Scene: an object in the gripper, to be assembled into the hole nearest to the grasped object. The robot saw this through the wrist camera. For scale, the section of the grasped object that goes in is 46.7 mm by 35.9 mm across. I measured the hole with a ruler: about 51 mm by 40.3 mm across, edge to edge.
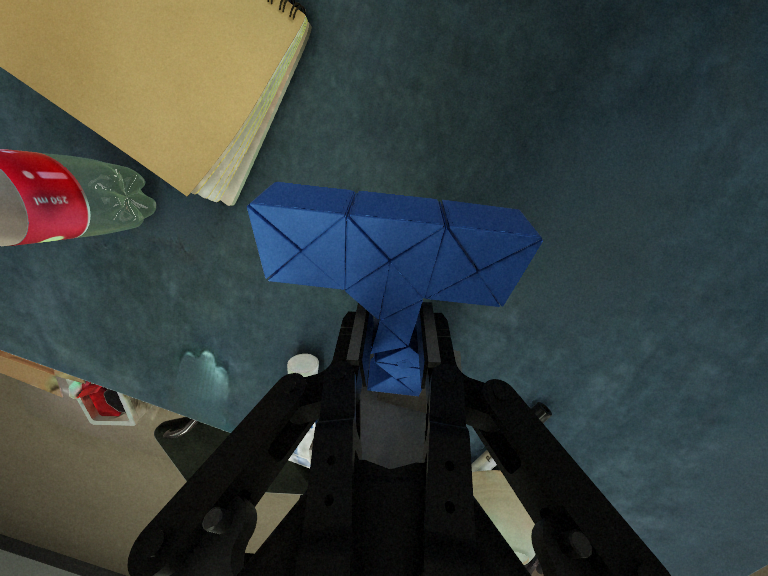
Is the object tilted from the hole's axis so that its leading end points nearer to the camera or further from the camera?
further
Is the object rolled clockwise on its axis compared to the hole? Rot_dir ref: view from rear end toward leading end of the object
no
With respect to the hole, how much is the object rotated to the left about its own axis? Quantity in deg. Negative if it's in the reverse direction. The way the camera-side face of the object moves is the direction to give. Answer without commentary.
-8
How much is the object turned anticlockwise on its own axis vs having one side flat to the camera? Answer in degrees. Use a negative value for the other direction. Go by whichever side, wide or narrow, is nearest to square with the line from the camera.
10
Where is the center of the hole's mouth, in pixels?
[410, 375]
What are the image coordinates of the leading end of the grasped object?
[395, 362]
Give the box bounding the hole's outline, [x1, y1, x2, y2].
[376, 343, 438, 416]
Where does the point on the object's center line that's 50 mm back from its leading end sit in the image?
[406, 314]
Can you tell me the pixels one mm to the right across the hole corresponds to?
1.4
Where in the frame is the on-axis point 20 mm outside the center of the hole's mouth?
[416, 357]
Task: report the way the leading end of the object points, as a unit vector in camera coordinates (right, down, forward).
[-0.09, 0.75, 0.66]
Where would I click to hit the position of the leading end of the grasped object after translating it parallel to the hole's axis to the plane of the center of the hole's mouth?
[392, 373]
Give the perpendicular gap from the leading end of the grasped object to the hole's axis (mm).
13 mm
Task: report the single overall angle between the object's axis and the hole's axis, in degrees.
6°
